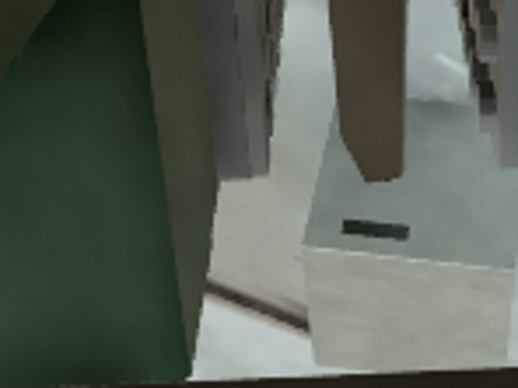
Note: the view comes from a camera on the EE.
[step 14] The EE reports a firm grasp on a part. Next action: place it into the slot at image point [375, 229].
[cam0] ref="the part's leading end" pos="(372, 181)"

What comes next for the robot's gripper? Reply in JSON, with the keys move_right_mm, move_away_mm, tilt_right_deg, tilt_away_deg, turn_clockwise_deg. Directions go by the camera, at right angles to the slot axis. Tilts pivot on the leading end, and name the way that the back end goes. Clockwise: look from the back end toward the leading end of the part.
{"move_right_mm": 0.0, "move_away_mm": 10.0, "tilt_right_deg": 0, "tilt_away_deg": -1, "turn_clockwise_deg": -11}
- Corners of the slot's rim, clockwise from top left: (343, 218), (409, 225), (407, 240), (340, 233)
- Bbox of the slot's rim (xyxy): [340, 218, 409, 240]
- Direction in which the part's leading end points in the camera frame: [0.02, 0.78, 0.63]
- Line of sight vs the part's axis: 39°
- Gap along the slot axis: 27.0 mm
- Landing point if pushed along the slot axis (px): (377, 277)
